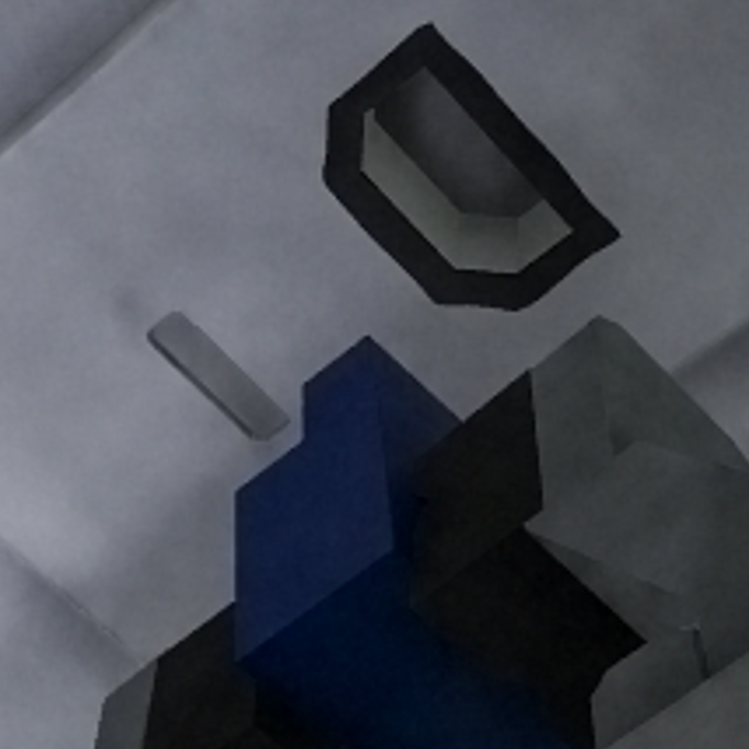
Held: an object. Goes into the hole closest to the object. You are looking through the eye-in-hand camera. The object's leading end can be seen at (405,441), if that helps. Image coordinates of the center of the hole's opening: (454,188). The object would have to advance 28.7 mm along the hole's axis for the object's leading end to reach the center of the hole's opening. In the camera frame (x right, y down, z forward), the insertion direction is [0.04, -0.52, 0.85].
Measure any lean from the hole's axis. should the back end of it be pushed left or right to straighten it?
left
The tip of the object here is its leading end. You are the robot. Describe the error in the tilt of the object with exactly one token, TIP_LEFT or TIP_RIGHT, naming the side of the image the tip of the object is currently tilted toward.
TIP_LEFT
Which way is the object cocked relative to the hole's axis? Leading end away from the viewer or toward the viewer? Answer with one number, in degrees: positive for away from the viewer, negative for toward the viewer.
-3
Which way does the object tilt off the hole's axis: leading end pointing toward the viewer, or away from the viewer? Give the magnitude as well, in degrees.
3° toward
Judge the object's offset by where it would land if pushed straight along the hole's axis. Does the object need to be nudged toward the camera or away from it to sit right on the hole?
Toward it
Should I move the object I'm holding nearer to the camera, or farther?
I should move it nearer.
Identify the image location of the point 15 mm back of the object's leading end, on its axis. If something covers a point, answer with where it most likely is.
(421,582)
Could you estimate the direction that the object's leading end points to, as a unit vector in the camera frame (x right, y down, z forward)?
[-0.11, -0.58, 0.81]
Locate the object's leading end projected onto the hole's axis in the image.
(431,366)
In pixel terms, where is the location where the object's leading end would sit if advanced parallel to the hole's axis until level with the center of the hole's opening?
(431,255)
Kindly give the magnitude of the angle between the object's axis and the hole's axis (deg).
9
